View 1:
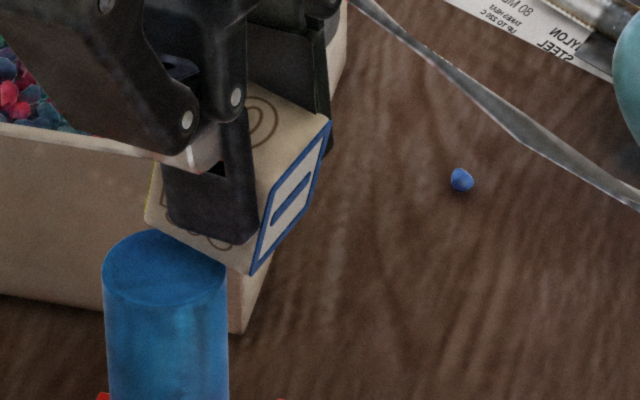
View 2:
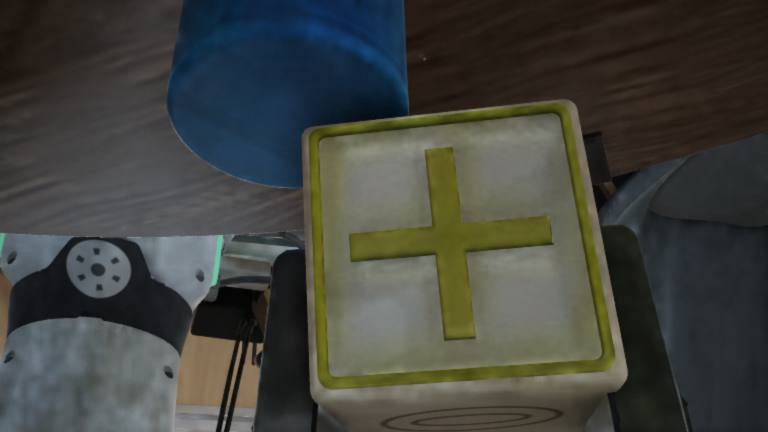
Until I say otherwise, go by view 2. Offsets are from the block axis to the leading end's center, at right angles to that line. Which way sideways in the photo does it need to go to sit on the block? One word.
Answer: left
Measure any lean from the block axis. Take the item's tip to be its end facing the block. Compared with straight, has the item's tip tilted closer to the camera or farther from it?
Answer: Closer to the camera.
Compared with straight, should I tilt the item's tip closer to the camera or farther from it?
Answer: Farther from the camera.
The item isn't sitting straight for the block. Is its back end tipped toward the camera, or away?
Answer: Away
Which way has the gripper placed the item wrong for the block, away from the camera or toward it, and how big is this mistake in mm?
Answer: Away from the camera, 3.4 mm.
